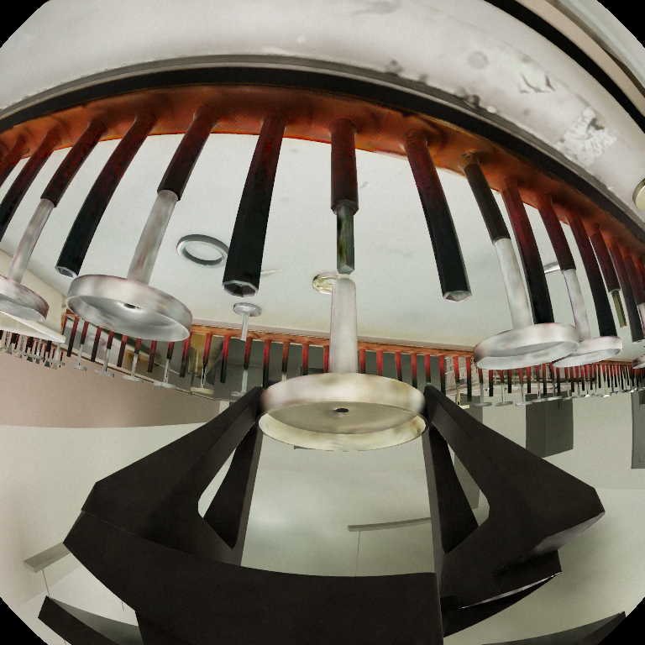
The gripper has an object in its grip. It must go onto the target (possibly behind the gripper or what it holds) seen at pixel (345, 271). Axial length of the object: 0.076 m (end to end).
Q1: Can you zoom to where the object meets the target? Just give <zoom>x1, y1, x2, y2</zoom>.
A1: <zoom>300, 240, 410, 350</zoom>
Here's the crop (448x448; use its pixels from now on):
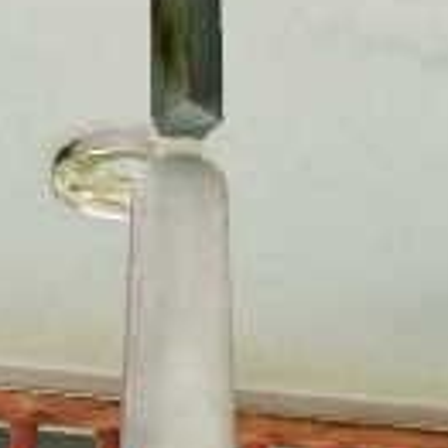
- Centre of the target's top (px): (186, 126)
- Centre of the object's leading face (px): (179, 188)
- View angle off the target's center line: 61°
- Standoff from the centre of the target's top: 4.1 mm
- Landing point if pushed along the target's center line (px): (179, 159)
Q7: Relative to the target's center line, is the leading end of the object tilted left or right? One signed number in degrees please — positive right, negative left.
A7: -1
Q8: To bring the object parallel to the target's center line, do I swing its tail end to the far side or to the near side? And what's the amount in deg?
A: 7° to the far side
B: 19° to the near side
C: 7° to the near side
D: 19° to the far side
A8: D
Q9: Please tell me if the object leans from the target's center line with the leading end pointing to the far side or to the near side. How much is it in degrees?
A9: Far side, 19°
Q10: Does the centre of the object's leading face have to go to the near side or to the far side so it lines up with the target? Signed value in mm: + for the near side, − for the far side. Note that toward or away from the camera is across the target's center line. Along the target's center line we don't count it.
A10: 9.0
